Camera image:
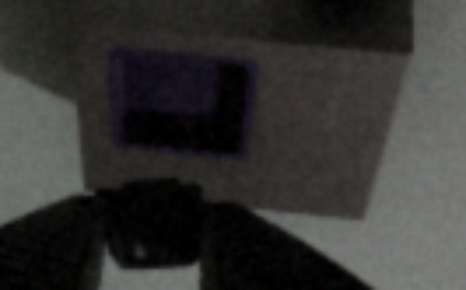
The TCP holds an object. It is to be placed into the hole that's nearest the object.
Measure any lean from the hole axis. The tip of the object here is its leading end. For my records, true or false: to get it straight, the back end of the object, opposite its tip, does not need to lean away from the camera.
False
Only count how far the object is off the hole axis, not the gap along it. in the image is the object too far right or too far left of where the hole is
too far left
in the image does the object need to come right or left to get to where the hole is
right
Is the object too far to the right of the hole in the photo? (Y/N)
N
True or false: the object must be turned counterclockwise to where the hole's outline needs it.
False
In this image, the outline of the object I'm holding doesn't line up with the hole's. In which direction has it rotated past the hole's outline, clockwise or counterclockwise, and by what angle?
Counterclockwise, 8°.
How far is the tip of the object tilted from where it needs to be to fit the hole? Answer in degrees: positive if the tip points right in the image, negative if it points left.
-6°
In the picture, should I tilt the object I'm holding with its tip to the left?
No
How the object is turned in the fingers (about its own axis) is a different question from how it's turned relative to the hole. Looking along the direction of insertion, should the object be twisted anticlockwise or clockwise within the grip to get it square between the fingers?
clockwise
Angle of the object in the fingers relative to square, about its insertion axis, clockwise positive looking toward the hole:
-9°
